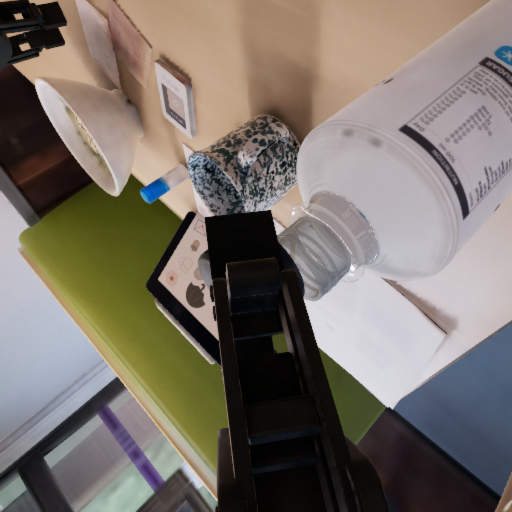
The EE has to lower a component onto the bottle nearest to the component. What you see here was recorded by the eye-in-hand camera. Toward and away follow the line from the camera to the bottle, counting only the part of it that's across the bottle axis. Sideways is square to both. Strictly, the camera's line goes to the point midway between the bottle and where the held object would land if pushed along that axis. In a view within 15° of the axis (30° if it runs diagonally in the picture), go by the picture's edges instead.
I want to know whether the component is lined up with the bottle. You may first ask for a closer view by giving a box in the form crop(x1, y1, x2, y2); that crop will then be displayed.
crop(190, 190, 380, 380)
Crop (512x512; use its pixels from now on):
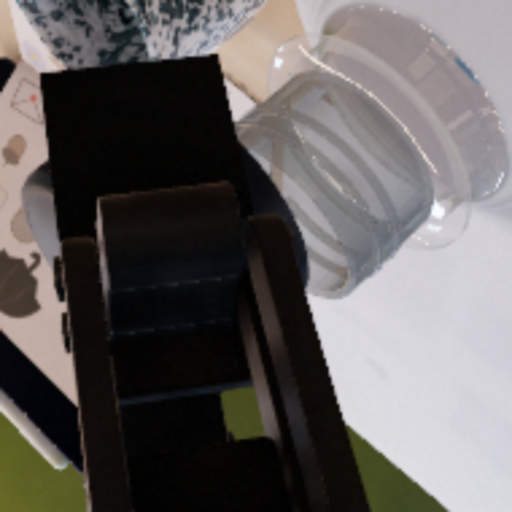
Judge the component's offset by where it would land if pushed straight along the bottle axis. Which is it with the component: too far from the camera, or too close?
Too close to the camera, 3.4 mm.
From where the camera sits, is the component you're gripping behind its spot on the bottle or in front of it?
In front
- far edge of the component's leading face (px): x=181, y=227
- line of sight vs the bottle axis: 66°
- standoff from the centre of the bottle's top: 5.1 mm
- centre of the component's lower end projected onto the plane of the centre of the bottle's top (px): x=244, y=169
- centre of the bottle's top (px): x=275, y=223
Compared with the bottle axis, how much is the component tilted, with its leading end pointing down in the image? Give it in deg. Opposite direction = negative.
0
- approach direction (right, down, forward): [0.71, -0.59, 0.37]
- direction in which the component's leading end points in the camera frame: [0.72, -0.59, 0.37]
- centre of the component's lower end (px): x=214, y=195
